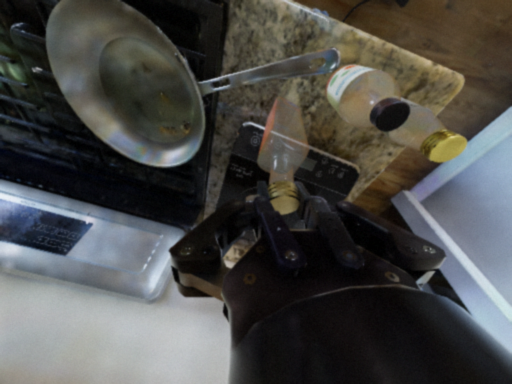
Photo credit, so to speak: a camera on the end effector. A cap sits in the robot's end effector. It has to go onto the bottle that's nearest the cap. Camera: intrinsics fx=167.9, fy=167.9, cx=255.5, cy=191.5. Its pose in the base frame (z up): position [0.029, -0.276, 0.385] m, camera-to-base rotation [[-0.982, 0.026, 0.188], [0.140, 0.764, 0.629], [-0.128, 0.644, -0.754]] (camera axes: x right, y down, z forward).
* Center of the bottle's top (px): (281, 188)
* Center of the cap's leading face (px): (280, 191)
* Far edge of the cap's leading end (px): (280, 200)
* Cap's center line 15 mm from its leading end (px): (282, 204)
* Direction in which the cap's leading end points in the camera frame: [-0.03, -0.78, 0.62]
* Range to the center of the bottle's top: 16.6 cm
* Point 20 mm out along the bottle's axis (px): (280, 202)
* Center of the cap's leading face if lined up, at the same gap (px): (281, 192)
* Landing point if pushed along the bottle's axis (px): (280, 187)

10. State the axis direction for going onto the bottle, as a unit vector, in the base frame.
[0.00, 0.00, -1.00]

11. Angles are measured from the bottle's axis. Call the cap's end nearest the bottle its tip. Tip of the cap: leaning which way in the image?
Left

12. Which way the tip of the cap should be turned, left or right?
It should be turned to the right.

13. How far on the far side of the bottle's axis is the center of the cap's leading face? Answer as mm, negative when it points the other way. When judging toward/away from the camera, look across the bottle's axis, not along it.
-1.7

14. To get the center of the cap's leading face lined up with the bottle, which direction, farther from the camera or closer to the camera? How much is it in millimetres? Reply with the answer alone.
Farther, 1.7 mm

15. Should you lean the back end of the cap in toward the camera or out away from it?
toward

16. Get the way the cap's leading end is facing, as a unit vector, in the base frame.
[0.12, -0.21, -0.97]
